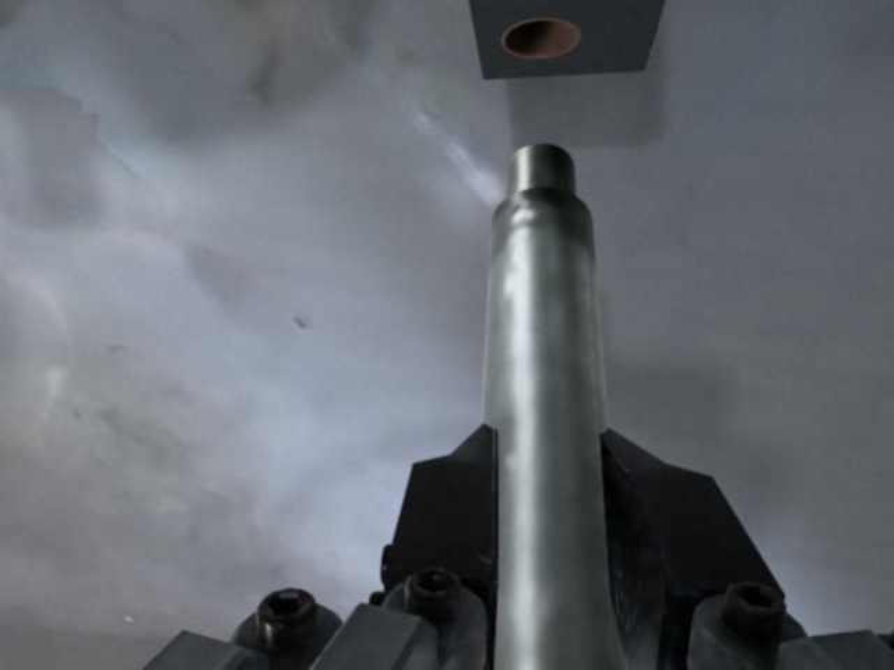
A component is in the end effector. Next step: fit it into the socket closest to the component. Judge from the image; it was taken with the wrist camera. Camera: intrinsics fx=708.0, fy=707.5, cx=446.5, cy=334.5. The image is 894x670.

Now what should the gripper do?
Tilt the component's back end 31 degrees away from the viewer, pivoting on its leading end. Move the component 1.5 mm toward the viewer. Then guide it straight in.
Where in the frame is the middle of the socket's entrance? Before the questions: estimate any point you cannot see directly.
(540, 39)
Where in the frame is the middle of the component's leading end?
(540, 171)
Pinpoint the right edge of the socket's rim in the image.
(576, 37)
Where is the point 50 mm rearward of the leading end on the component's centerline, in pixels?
(542, 334)
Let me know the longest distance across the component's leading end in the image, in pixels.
69 px
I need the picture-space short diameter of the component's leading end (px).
53 px
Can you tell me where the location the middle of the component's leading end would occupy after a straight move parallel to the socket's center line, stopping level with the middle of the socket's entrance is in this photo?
(540, 42)
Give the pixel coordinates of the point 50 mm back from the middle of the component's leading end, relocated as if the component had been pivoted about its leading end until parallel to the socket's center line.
(541, 376)
